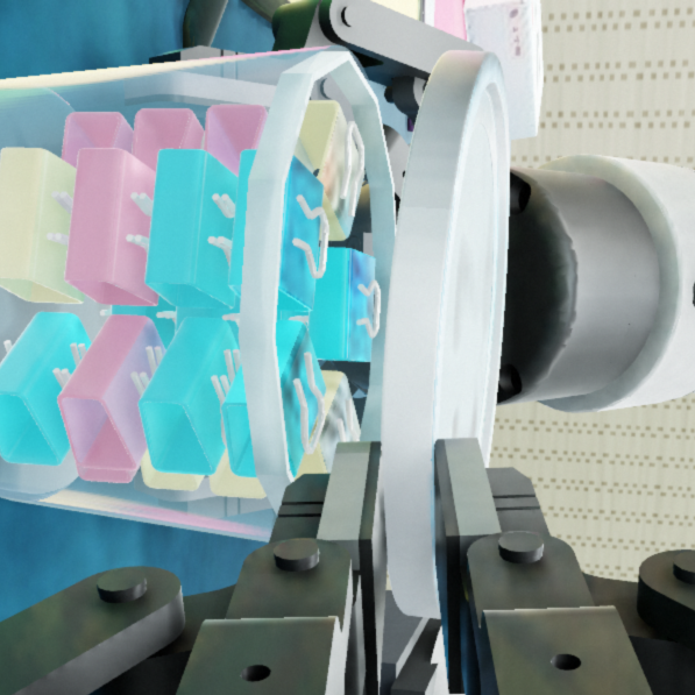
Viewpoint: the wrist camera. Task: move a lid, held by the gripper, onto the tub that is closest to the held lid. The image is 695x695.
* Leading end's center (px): (437, 341)
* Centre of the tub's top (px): (350, 307)
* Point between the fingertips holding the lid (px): (409, 517)
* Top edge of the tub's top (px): (358, 58)
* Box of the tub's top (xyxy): [272, 53, 401, 542]
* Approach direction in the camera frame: [-0.98, -0.06, 0.18]
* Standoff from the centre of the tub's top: 19 mm
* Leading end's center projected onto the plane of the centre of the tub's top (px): (340, 337)

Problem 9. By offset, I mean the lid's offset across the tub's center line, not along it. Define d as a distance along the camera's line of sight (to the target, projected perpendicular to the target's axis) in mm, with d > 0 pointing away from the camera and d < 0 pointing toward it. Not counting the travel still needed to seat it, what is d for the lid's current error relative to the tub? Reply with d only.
-7

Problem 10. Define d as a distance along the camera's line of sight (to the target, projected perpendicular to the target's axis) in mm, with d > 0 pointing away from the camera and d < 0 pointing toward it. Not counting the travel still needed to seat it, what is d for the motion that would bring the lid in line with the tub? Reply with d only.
7

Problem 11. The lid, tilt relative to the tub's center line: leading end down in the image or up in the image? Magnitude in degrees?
2° up

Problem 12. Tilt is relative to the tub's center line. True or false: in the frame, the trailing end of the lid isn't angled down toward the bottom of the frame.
False

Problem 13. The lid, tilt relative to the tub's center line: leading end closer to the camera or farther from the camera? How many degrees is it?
2° closer
